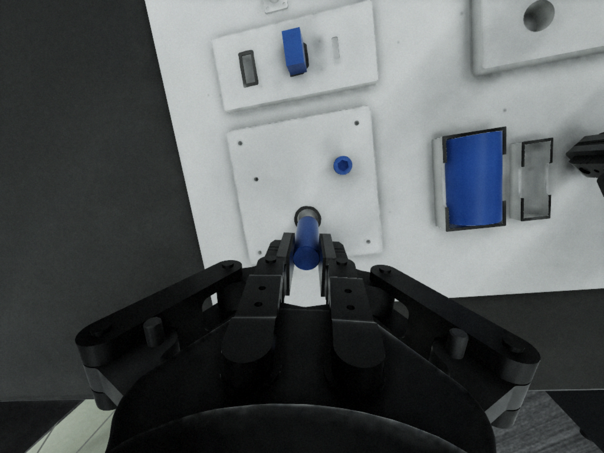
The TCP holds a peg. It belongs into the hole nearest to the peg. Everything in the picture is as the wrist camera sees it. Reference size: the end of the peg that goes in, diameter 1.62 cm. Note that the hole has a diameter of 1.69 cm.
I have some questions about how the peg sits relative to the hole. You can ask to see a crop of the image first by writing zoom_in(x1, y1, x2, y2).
zoom_in(270, 180, 370, 280)
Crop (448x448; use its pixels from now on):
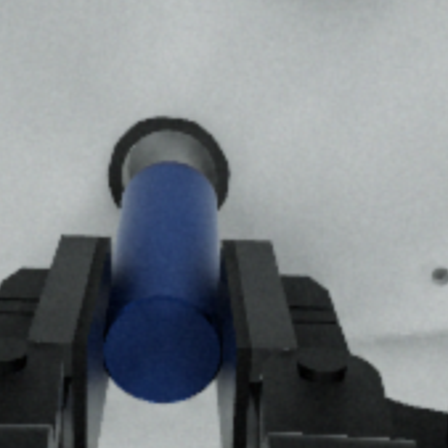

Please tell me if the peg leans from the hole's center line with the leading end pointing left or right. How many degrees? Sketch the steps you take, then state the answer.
Leading end at [169, 204]
30 mm back along its center line: [165, 282]
If it were straight, that would be at [145, 246]
The difference has a component of 19.2 px right
At about 6.87 px/mm, that's 19.2 / 6.87 = 2.8 mm
Its tail end leans asin(2.8 / 30) = 5° that way, so its leading end points left
So: 5° left

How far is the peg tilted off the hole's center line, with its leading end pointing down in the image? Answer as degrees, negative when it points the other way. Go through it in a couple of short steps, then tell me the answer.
Leading end at [169, 204]
30 mm back along its center line: [165, 282]
If it were straight, that would be at [145, 246]
The difference has a component of 37.2 px down in the image
At about 6.67 px/mm, that's 37.2 / 6.67 = 5.6 mm
Its tail end leans asin(5.6 / 30) = 11° that way, so its leading end points up in the image
So: -11

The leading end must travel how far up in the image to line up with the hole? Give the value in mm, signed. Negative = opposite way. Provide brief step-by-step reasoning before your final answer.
Leading end at [169, 204], hole at [168, 177]
Gap along the axis ≈ 12.7 mm
Pushed straight in, it lands at [177, 190]
Its miss has a component of 13.2 px down in the image
Scale that way ≈ 5.45 px/mm
Offset = 13.2 / 5.45 = 2.4 mm
So: 2.4

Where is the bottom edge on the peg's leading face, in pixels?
[169, 248]

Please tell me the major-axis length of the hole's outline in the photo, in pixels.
96

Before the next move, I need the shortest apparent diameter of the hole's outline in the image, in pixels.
92

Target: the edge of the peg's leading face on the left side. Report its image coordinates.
[121, 205]

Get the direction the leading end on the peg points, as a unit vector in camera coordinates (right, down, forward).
[0.04, -0.38, 0.92]

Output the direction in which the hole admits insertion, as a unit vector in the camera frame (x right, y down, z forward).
[0.14, -0.20, 0.97]

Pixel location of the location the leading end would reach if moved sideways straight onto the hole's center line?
[160, 190]
